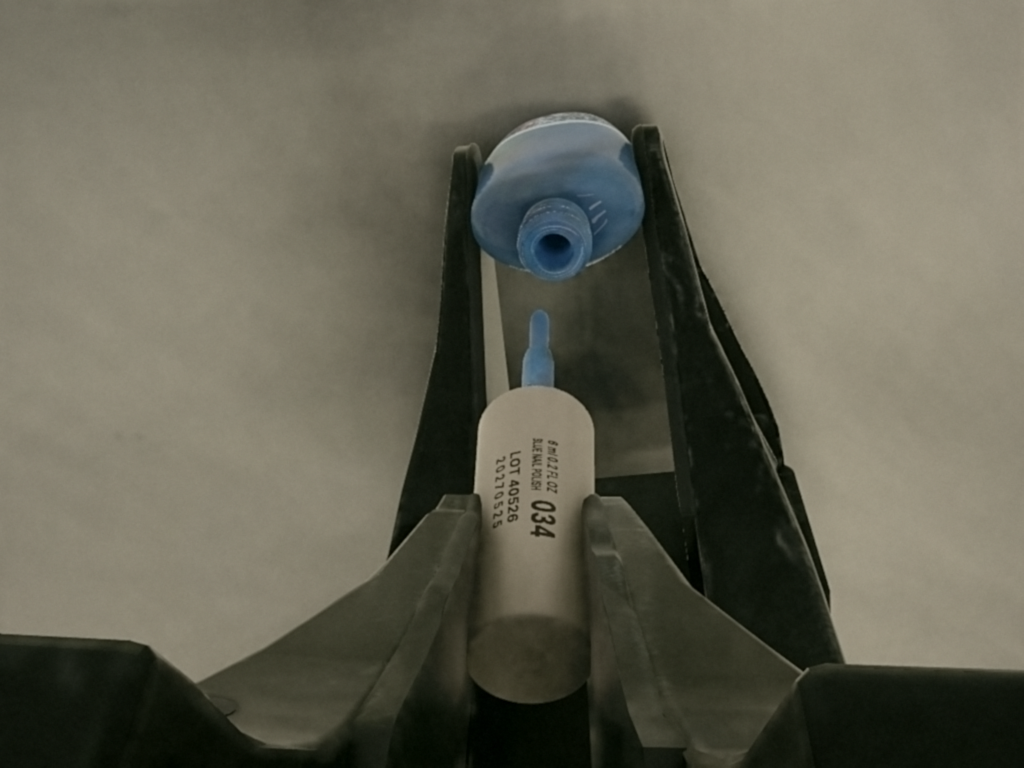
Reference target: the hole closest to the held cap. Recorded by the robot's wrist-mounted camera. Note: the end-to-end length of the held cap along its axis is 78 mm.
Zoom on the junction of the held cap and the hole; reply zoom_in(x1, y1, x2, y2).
zoom_in(430, 190, 680, 440)
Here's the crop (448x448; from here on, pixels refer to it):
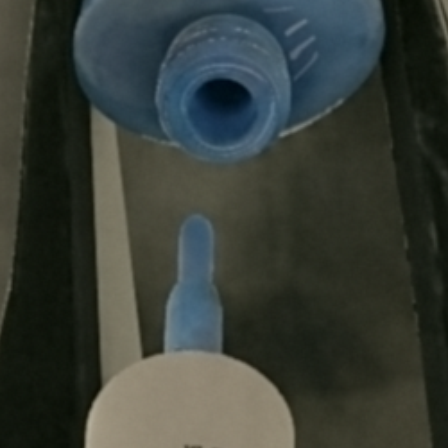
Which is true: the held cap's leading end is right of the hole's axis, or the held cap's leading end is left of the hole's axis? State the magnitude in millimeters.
2 mm left
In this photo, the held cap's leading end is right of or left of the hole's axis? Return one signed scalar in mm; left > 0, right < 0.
+2
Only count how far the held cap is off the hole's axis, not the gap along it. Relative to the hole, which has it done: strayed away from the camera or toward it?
away
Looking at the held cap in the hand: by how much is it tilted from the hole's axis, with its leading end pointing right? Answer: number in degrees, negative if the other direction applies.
-1
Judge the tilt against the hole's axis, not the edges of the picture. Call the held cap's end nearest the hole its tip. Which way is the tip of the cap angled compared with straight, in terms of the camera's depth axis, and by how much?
Toward the camera, 6°
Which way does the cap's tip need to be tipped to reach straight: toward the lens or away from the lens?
Away from the lens, by 6°.
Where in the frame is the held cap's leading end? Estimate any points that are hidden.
(197,221)
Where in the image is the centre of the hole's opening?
(222,111)
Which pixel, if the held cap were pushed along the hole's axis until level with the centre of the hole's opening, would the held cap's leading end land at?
(198,206)
